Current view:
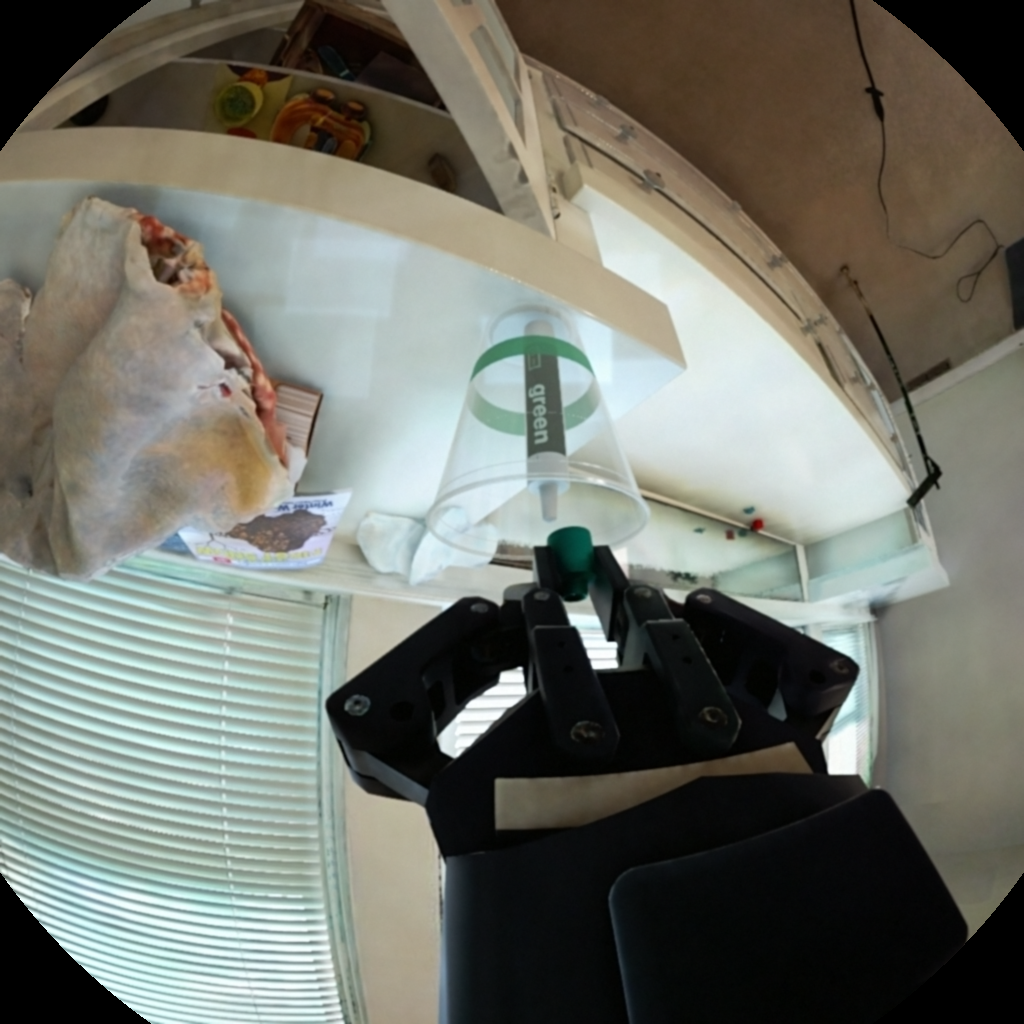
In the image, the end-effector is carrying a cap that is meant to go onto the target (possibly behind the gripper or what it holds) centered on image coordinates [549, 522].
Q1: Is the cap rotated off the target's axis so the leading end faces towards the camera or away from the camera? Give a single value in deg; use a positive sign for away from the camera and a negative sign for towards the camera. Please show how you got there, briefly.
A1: If it were straight, the cap would be seen about 71° from end-on
It's seen about 60° from end-on
Its rear end leans 71 - 60 = 11° towards the camera, so its leading end points away from the camera
Final answer: 11

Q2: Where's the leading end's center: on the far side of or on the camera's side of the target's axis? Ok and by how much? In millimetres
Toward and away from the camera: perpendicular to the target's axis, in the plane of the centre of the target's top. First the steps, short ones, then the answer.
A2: Leading end at [568, 535], target at [549, 522]
Gap along the axis ≈ 4.6 mm
Pushed straight on, it lands at [567, 525]
Its miss has a component of 3.9 px away from the camera
Scale that way ≈ 0.89 px/mm
Offset = 3.9 / 0.89 = 4.4 mm
Final answer: 4.4 mm to the far side

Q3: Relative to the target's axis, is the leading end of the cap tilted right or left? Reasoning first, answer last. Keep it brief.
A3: Leading end at [568, 535]
20 mm back along its center line: [572, 580]
If it were straight, that would be at [570, 584]
The difference has a component of 2.0 px right
At about 2.57 px/mm, that's 2.0 / 2.57 = 0.8 mm
Its rear end leans asin(0.8 / 20) = 2° that way, so its leading end points left
Final answer: Left

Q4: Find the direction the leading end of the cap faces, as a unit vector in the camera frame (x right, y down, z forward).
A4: [-0.02, -0.84, 0.55]

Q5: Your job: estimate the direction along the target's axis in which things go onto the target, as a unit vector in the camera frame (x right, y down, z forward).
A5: [-0.01, -0.92, 0.39]

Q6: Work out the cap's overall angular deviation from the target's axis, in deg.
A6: 11
